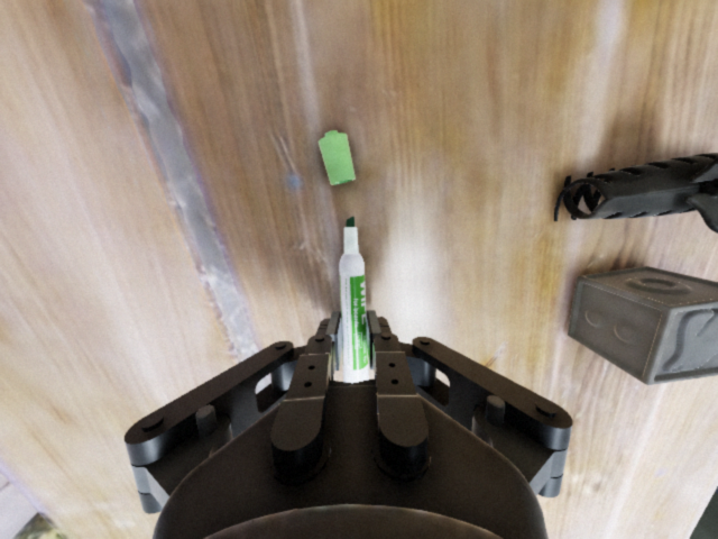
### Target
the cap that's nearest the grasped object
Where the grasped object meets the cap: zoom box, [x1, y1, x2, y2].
[300, 160, 430, 290]
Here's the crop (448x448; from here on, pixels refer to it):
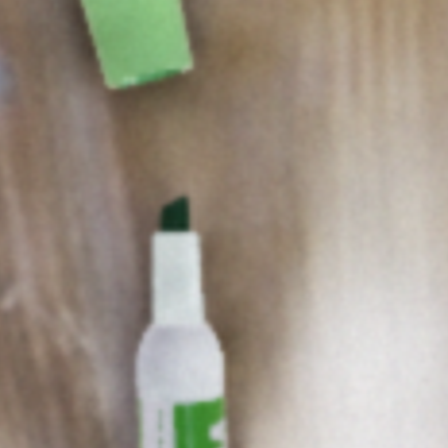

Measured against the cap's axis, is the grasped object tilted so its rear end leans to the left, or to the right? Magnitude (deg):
12° left

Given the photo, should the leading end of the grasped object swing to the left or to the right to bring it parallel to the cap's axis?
Left

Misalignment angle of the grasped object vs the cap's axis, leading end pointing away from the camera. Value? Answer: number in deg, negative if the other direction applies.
6

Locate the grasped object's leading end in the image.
[178, 194]

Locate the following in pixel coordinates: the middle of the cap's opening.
[150, 77]

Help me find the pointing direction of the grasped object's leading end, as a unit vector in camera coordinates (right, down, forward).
[-0.03, -0.98, -0.20]

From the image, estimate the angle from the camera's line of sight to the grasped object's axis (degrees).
88

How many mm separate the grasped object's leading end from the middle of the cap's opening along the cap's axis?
20.6 mm

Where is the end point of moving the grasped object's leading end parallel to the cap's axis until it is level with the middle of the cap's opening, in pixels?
[148, 74]

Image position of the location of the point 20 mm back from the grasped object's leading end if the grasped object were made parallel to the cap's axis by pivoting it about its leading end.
[205, 301]

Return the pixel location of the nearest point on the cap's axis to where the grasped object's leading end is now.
[179, 192]
